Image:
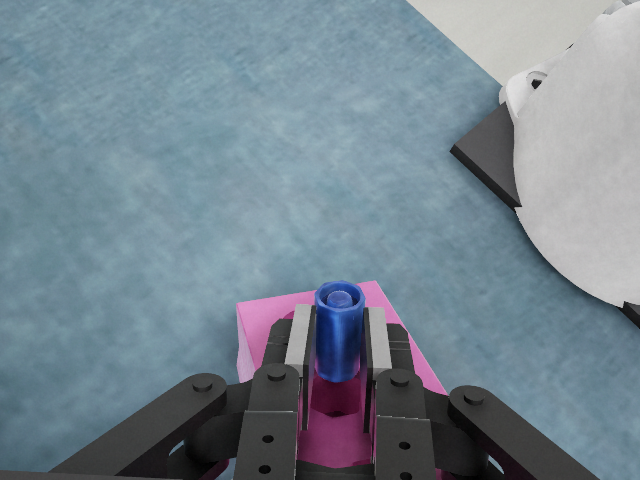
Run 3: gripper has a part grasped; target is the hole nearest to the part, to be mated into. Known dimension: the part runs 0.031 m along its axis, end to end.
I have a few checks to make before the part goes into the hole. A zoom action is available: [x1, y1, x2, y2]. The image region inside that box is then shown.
[240, 230, 440, 430]
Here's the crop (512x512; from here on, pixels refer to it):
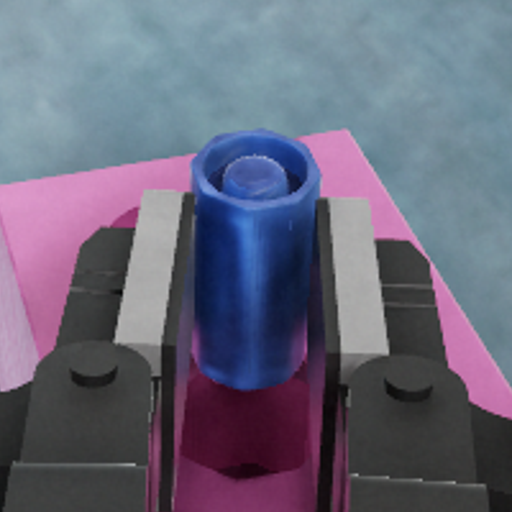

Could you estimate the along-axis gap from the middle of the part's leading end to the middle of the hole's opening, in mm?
1.4

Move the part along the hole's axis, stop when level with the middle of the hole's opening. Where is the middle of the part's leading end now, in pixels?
(247, 357)

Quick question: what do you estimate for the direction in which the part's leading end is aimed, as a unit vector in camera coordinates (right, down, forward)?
[-0.02, 0.84, 0.54]

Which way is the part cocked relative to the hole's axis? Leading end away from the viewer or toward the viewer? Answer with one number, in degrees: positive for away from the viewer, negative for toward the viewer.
2

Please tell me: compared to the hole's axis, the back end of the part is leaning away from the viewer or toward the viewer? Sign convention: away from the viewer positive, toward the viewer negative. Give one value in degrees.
-2

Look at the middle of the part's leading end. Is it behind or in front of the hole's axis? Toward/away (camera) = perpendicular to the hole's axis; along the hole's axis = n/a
Behind

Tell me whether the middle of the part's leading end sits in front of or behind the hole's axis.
Behind

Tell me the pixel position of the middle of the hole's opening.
(247, 419)

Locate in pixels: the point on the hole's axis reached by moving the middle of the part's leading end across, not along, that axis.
(247, 411)

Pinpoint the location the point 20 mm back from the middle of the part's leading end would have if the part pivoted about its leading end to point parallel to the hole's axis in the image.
(251, 232)

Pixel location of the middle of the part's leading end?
(247, 349)

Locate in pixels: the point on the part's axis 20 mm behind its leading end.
(253, 235)

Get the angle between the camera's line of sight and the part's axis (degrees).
46

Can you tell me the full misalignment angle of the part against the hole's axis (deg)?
2
